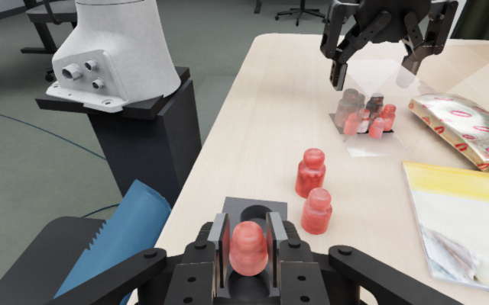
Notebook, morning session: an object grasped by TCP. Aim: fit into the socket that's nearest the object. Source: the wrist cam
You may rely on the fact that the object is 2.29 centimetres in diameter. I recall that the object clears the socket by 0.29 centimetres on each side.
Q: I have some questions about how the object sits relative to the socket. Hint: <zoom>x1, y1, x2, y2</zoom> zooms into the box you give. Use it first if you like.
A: <zoom>180, 175, 310, 305</zoom>
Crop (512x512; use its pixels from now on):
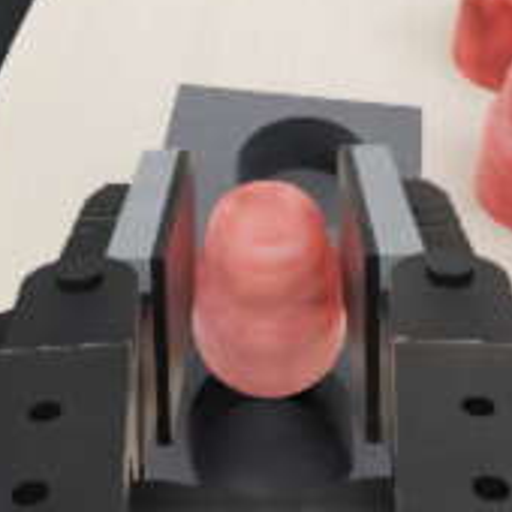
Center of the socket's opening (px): (272, 429)
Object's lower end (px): (269, 322)
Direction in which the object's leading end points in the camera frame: [0.03, 0.72, 0.69]
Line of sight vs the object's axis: 25 degrees
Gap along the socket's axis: 0.027 m
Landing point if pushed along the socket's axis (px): (270, 411)
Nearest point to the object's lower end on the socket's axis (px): (271, 340)
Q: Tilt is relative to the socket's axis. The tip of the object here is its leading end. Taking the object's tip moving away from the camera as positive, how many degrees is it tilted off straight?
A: 5°
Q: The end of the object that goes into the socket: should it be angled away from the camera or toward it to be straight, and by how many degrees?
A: Toward the camera, 5°
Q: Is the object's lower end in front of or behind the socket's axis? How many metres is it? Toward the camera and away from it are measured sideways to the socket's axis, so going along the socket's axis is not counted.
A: 0.003 m behind
